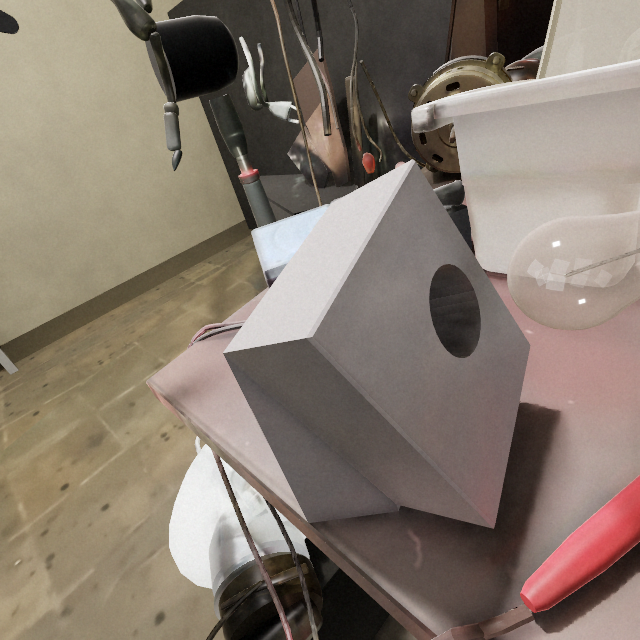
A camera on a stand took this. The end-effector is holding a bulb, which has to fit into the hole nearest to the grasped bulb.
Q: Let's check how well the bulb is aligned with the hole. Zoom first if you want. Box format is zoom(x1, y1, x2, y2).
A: zoom(340, 180, 640, 480)
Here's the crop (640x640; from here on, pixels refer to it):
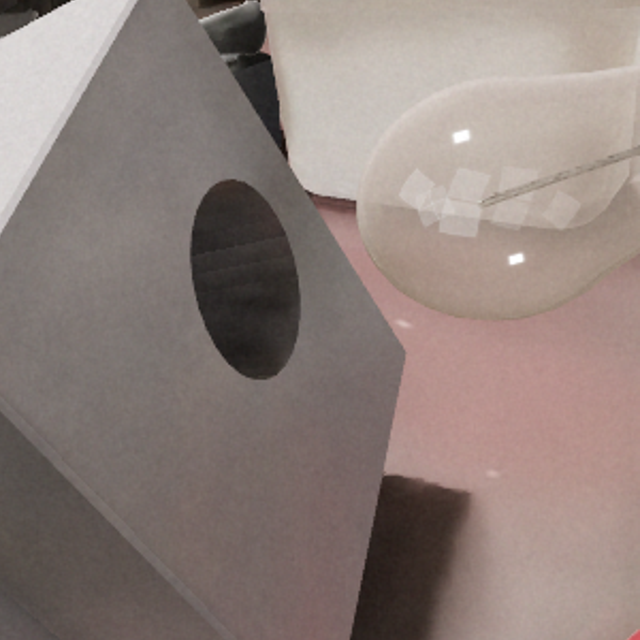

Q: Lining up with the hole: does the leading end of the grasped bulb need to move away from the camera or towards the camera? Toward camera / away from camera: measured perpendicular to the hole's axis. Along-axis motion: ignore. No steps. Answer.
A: Towards

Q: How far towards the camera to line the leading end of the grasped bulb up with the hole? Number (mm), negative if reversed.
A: 1.9

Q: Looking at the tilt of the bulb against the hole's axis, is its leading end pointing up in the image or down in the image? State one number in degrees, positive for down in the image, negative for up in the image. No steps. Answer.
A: 8

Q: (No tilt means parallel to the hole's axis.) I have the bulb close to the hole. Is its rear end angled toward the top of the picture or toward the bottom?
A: Top

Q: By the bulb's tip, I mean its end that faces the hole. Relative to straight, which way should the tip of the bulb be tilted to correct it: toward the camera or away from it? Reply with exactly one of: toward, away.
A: toward
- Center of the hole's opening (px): (249, 278)
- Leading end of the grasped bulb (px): (372, 239)
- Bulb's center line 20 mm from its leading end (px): (571, 172)
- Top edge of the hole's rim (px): (229, 178)
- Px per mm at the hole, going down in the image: 7.9
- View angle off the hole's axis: 61°
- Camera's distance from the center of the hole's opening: 11.3 cm
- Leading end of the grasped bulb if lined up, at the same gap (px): (369, 256)
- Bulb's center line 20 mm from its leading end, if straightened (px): (581, 198)
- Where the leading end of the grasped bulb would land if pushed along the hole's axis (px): (253, 262)
